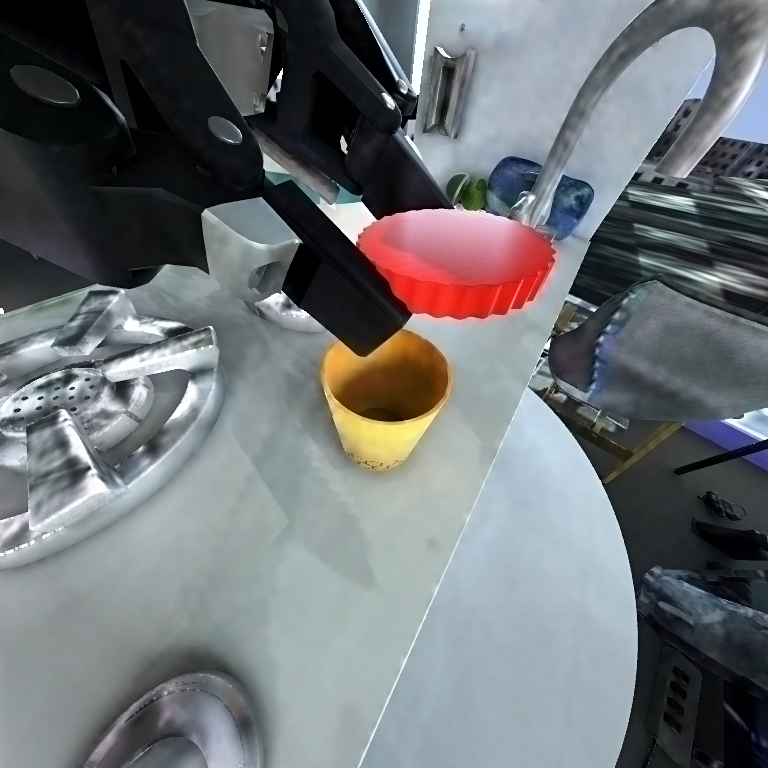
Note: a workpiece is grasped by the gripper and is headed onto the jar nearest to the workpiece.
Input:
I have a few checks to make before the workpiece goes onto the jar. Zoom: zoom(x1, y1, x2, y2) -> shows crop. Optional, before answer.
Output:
zoom(160, 120, 560, 520)
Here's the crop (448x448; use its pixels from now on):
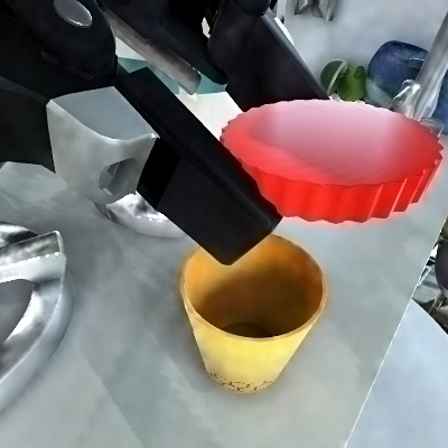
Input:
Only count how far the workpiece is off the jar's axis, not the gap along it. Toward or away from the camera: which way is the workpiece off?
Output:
Away from the camera
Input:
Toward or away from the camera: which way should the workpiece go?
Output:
Toward the camera
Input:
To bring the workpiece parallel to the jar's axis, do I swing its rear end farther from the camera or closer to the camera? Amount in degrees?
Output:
1° closer
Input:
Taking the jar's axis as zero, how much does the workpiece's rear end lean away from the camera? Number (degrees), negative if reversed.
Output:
+1
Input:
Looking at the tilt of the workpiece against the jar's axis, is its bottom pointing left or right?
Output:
right
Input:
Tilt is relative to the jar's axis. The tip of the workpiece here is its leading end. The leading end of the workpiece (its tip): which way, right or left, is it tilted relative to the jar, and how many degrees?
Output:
Right, 5°
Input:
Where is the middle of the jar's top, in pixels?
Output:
[254, 276]
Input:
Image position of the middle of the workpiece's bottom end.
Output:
[320, 165]
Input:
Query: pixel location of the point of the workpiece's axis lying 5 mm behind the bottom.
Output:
[324, 144]
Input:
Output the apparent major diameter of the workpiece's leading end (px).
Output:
206
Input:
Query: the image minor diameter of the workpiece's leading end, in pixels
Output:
96
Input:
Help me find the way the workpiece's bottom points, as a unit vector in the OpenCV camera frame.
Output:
[0.01, 0.64, 0.77]
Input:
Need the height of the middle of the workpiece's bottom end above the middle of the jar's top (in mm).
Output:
29.3
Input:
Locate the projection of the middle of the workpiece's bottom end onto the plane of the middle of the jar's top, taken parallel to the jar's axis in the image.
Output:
[296, 250]
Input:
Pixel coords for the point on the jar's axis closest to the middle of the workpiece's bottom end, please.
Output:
[265, 189]
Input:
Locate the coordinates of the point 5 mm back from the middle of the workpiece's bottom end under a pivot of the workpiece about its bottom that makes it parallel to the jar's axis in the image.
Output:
[326, 144]
